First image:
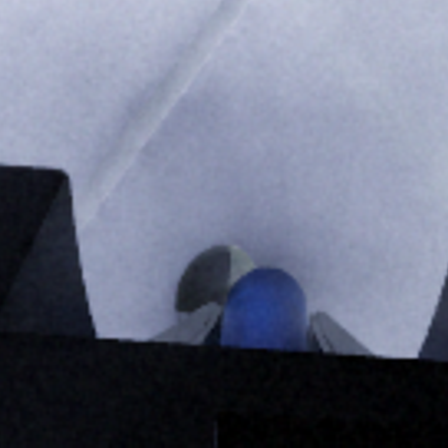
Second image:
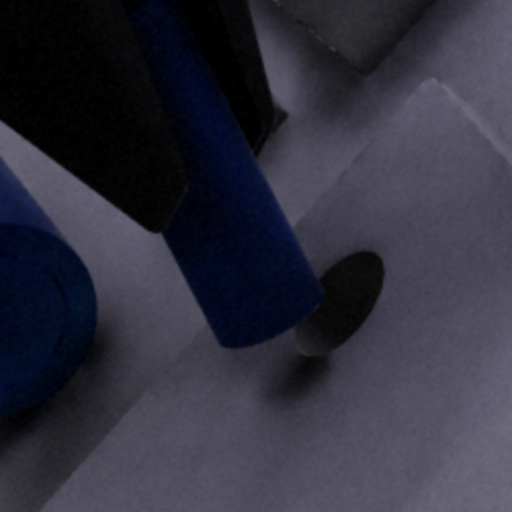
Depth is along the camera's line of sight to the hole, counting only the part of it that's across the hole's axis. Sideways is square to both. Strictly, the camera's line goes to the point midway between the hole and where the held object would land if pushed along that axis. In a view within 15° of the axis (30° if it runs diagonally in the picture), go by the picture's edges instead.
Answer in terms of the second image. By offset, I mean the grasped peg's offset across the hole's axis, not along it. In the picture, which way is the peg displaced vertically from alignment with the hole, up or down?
Down

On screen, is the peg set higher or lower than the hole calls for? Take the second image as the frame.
lower

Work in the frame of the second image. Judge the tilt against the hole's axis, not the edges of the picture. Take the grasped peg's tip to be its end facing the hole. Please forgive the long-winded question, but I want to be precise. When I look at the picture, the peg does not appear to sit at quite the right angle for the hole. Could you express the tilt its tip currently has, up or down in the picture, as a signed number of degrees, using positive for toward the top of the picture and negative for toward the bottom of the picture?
-24°

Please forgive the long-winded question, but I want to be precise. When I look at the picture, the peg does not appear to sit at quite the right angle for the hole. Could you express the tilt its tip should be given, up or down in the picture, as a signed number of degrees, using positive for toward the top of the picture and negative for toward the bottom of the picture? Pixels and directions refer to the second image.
+24°

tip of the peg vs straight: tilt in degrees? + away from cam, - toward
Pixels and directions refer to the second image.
-12°

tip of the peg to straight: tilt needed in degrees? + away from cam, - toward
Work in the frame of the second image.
+12°

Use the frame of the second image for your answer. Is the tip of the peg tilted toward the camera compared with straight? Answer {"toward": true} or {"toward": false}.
{"toward": true}
